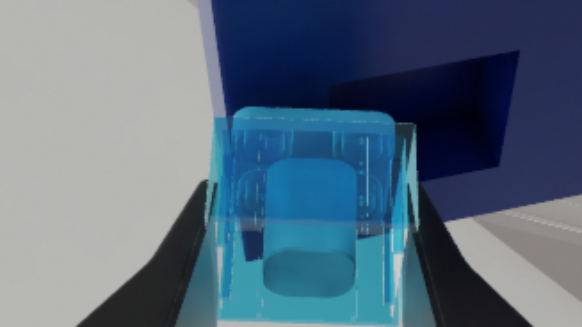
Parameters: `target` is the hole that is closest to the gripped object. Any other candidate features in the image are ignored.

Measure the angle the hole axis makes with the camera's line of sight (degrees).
54

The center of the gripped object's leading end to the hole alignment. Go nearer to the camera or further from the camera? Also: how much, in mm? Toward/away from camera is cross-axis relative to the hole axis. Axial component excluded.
10.0 mm further

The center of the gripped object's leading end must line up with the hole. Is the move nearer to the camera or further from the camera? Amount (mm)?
10.0 mm further

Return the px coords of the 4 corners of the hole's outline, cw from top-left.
(328, 85), (520, 49), (499, 166), (330, 199)

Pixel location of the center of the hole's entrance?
(419, 129)

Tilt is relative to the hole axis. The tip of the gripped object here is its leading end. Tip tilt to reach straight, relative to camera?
3° toward the camera.

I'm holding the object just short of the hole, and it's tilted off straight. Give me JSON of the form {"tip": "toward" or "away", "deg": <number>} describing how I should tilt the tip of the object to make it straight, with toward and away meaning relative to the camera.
{"tip": "toward", "deg": 3}

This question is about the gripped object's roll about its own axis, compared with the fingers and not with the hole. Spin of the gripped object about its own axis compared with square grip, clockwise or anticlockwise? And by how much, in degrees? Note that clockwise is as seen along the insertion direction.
2° clockwise

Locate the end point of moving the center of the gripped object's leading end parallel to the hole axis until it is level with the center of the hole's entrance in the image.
(304, 130)

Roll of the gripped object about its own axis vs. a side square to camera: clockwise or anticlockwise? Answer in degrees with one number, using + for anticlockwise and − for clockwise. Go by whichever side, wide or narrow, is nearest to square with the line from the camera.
-1

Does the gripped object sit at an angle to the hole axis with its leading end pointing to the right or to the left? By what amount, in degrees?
13° right

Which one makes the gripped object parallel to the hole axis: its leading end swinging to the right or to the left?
left

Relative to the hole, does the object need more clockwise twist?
No.

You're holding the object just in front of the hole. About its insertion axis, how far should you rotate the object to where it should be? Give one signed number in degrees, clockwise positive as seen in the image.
-3°

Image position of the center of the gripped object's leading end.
(312, 156)

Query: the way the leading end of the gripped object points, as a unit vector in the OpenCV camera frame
[0.01, -0.83, 0.56]

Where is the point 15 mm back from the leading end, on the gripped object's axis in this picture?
(310, 229)

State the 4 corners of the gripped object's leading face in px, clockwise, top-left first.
(232, 103), (396, 109), (382, 203), (235, 197)

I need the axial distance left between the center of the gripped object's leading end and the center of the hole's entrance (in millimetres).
5.8

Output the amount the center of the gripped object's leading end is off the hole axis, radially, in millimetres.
21.8
